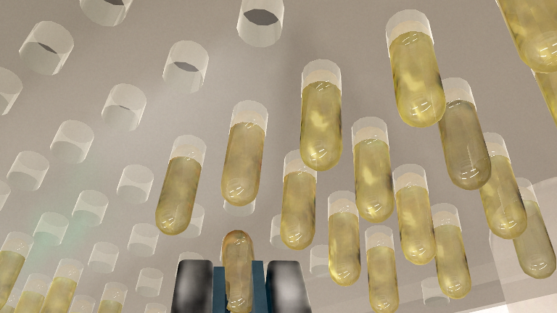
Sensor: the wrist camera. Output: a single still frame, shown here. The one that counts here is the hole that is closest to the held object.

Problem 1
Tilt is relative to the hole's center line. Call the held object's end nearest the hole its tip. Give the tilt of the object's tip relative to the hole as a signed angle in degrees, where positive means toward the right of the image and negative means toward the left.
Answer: -7°
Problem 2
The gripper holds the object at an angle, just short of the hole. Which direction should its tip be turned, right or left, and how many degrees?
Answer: Right, 7 degrees
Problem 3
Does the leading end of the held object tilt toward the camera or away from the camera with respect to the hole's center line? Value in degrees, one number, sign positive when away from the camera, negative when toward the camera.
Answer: 18
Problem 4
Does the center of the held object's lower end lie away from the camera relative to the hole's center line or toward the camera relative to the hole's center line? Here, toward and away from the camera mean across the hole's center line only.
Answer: away
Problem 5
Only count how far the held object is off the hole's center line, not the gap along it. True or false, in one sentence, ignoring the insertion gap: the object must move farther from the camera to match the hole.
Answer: False, it must not move farther from the camera.
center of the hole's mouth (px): (238, 207)
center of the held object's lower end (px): (236, 235)
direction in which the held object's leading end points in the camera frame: [-0.11, -0.52, 0.85]
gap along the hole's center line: 5.2 mm
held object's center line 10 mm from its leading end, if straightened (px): (230, 280)
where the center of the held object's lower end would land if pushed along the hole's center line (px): (239, 213)
